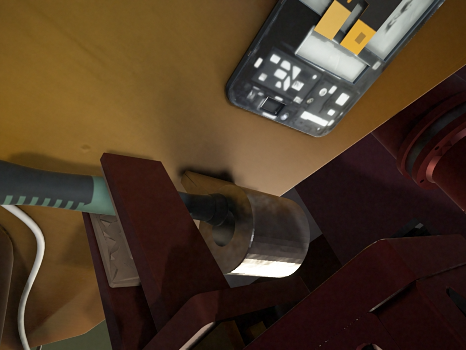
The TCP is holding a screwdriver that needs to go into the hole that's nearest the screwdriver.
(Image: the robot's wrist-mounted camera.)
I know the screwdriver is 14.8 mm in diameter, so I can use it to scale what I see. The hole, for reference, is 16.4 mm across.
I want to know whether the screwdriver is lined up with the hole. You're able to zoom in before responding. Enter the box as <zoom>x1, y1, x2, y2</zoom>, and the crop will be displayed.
<zoom>170, 150, 280, 260</zoom>
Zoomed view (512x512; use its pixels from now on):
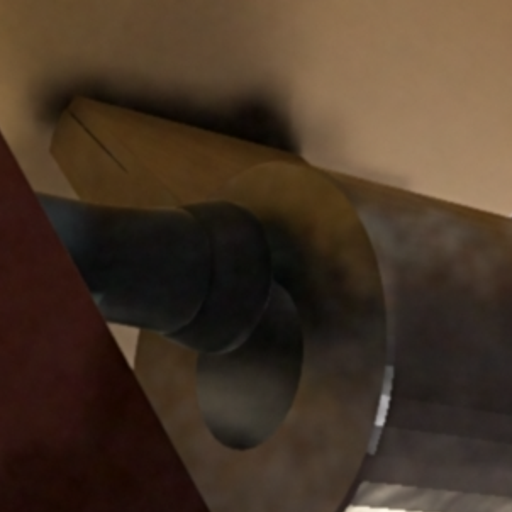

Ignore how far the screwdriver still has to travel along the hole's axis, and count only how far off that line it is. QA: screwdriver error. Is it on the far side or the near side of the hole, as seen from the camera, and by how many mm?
Far side, 4.0 mm

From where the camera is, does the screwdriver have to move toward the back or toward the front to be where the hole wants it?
front

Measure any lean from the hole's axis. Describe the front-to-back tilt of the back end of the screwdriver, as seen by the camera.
Leaning toward the camera

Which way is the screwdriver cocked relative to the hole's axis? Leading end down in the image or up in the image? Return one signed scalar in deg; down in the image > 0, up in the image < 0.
-3

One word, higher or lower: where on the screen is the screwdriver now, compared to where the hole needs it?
higher

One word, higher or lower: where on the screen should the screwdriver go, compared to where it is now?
lower
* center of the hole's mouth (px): x=247, y=362
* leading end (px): x=237, y=279
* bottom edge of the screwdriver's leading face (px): x=227, y=348
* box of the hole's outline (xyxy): [196, 277, 303, 450]
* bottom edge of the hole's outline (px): x=231, y=449
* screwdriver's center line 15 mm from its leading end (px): x=113, y=263
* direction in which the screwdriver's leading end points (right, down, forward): [0.73, 0.16, 0.66]
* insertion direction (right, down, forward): [0.77, 0.22, 0.60]
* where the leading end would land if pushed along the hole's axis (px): x=237, y=279
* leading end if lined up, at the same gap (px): x=247, y=362
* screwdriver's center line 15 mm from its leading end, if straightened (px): x=109, y=253
